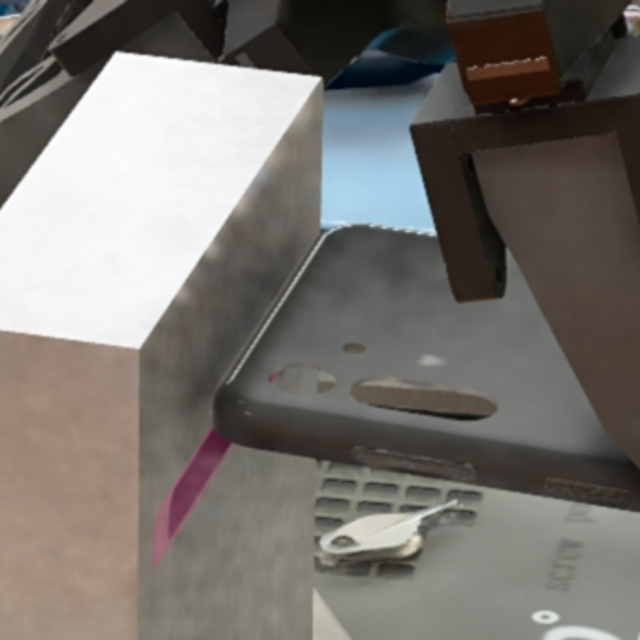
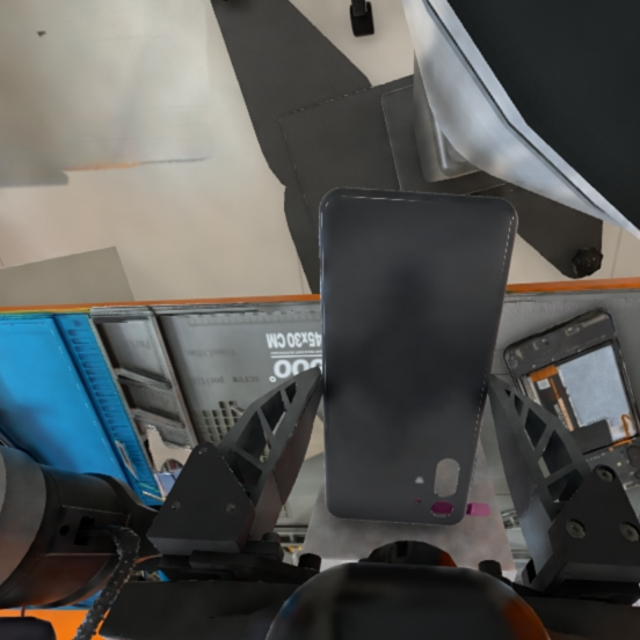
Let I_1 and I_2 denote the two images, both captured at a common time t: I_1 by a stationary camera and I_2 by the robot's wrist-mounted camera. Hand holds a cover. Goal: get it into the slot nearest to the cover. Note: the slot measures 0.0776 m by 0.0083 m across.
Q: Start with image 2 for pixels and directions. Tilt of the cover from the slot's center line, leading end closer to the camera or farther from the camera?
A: closer
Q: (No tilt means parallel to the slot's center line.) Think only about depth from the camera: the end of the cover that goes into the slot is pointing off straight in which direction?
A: Toward the camera
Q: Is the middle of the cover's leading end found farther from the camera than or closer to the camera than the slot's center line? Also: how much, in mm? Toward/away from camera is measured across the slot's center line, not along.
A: closer, 14.5 mm
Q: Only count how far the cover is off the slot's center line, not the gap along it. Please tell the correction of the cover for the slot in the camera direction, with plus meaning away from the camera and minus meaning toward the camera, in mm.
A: +14.5 mm
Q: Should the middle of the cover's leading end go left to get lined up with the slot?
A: no
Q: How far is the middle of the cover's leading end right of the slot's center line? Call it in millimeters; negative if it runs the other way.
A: -7.0
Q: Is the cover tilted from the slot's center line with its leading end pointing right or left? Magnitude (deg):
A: left, 0.2°
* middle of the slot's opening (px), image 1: (234,416)
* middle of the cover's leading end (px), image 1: (261,323)
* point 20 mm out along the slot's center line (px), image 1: (349,432)
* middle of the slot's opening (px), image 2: (408,504)
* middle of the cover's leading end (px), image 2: (394,520)
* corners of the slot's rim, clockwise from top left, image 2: (343,495), (472,503), (474,514), (341,506)
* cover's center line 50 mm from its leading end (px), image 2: (400,445)
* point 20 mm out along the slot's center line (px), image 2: (410,478)
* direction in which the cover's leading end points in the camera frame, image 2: [-0.06, 0.91, 0.41]
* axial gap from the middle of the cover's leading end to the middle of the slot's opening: 2.4 mm
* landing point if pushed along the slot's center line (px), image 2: (394,523)
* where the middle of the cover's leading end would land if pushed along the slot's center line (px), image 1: (248,321)
